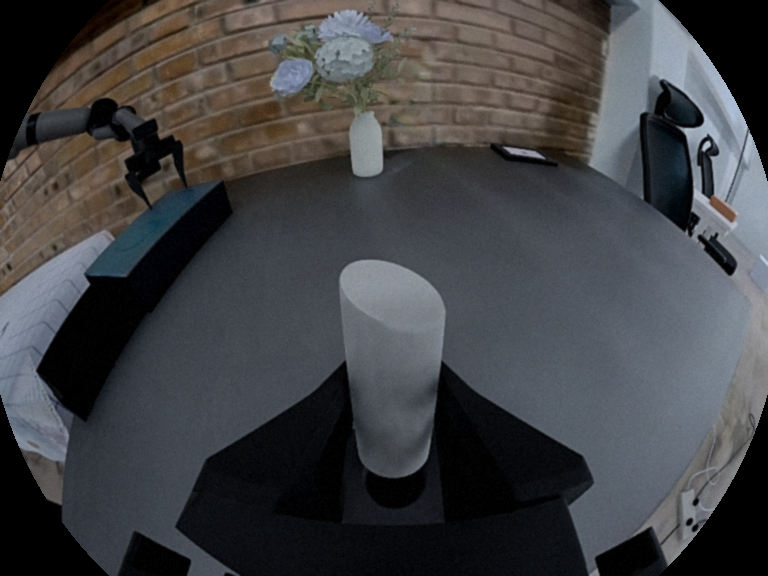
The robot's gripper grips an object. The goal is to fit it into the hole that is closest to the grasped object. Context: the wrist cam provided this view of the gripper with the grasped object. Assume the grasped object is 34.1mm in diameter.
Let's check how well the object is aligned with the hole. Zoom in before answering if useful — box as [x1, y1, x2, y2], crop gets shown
[170, 176, 570, 576]
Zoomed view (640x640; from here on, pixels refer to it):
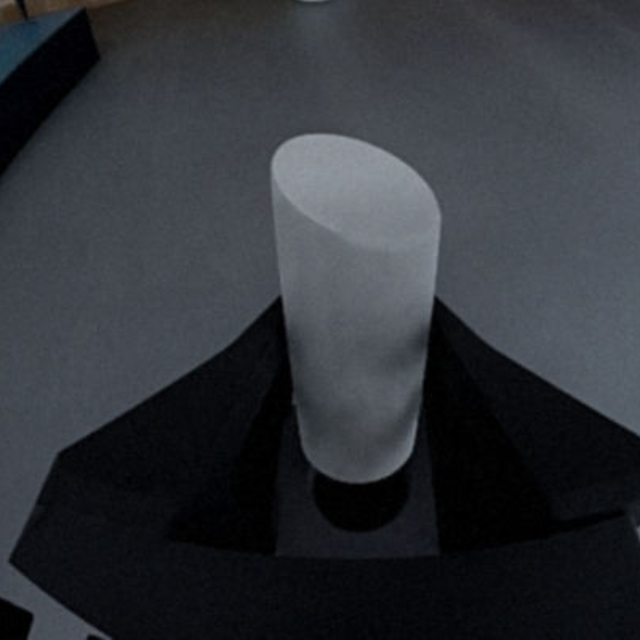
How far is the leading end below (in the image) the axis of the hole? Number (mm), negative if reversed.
-12.2
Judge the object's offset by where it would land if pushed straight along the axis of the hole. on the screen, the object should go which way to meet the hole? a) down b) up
a
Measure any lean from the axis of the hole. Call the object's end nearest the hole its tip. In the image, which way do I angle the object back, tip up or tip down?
Tip up
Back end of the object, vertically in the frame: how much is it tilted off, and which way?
23°, up
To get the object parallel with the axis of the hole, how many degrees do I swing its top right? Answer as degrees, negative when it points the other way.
-1
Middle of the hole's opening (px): (359, 483)
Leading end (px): (357, 438)
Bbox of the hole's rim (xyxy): [306, 435, 411, 531]
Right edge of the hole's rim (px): (411, 480)
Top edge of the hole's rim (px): (358, 435)
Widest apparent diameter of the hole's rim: 105 px
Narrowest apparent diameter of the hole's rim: 95 px
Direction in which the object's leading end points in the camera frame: [0.02, 0.93, 0.36]
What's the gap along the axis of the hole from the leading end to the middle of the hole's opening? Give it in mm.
Can't tell exactly from nearly end-on: roughly 5 to 21 mm. A look from the side would settle it.
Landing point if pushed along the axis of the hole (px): (358, 449)
